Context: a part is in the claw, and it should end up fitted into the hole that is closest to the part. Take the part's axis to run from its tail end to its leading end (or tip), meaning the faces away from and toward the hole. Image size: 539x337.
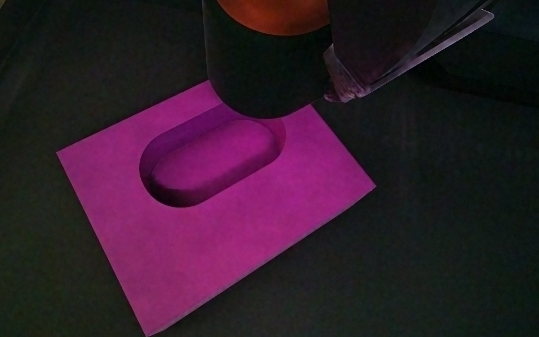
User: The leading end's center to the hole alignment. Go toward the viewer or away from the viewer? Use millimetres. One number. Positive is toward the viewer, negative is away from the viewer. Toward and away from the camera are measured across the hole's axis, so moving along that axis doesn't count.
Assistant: 18.8
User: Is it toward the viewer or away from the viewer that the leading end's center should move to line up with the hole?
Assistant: Toward
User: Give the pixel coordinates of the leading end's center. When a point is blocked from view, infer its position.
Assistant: (300, 55)
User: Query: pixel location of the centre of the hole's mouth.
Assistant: (215, 148)
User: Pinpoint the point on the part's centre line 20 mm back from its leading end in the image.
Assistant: (316, 5)
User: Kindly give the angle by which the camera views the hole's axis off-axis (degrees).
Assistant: 27°
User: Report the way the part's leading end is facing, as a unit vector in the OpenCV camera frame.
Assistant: [-0.07, 0.34, 0.94]
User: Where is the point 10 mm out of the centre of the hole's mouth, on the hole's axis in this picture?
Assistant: (214, 137)
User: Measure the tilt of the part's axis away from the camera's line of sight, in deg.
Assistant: 43°
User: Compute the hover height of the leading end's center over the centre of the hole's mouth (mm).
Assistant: 43.0 mm
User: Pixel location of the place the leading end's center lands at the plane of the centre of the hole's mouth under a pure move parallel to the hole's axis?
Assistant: (282, 120)
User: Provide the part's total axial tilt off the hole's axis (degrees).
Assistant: 1°
